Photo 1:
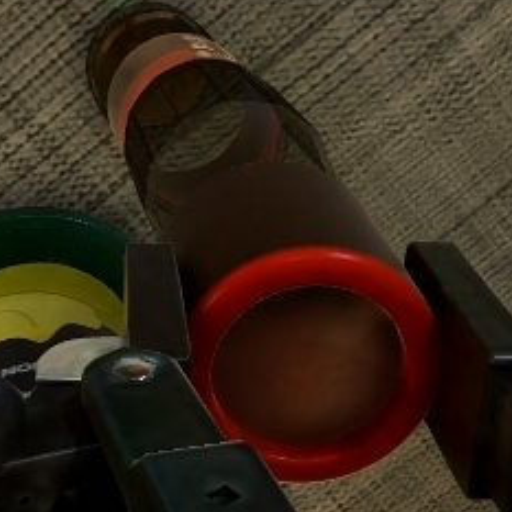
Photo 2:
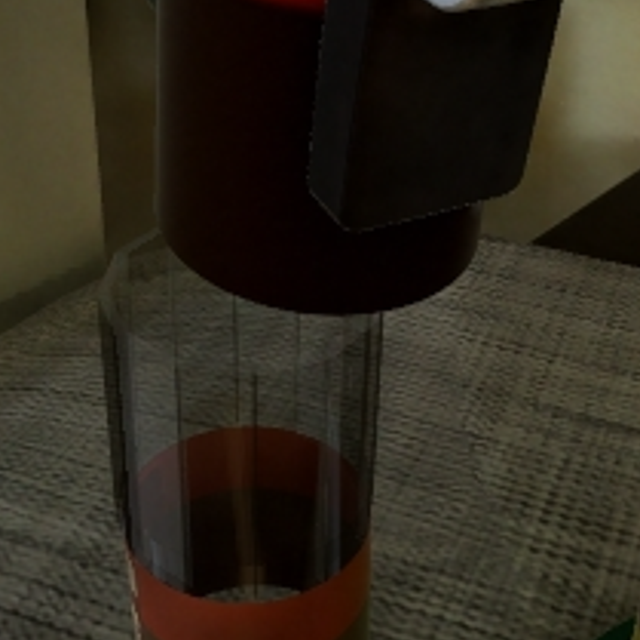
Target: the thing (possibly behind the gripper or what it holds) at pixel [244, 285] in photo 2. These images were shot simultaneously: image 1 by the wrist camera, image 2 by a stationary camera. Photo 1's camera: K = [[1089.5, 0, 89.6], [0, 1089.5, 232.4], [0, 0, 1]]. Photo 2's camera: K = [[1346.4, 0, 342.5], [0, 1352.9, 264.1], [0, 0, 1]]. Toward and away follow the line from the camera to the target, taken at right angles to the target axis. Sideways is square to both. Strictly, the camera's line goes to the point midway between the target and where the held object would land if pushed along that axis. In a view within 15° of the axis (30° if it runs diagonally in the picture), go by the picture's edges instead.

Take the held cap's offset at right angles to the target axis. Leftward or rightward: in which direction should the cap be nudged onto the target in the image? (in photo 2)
Leftward
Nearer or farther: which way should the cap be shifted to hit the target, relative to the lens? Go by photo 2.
Nearer
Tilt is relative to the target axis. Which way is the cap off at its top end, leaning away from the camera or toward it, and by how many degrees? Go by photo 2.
Toward the camera, 3°
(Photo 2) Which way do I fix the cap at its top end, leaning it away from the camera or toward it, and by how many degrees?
Away from the camera, 3°
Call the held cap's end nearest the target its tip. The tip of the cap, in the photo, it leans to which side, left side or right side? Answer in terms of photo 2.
left
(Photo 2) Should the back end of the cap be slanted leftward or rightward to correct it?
It should be slanted leftward.
